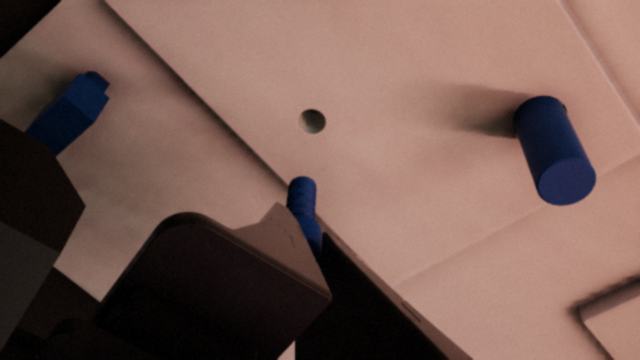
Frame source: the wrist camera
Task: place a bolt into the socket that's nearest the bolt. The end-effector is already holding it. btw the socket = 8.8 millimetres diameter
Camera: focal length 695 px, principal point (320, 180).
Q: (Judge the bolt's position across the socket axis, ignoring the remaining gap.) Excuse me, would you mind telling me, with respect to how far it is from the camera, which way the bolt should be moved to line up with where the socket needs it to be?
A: Nearer the camera

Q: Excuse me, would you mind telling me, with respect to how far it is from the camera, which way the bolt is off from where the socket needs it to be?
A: Too far from the camera
